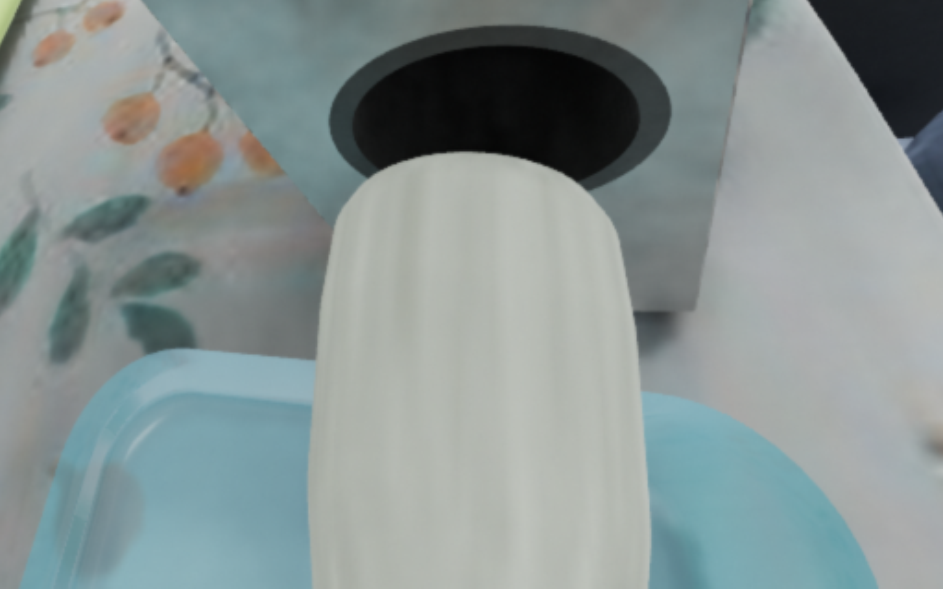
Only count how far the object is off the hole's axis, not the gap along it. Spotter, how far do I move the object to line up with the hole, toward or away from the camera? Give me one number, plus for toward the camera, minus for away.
+1 mm
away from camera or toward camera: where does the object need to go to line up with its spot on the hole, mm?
toward camera, 1 mm
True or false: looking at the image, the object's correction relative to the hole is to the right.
True
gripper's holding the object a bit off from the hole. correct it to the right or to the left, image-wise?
to the right
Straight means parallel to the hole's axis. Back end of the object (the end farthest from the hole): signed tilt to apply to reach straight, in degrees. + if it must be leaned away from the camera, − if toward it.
3°
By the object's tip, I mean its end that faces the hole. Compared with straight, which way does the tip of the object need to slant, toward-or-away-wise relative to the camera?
Toward the camera
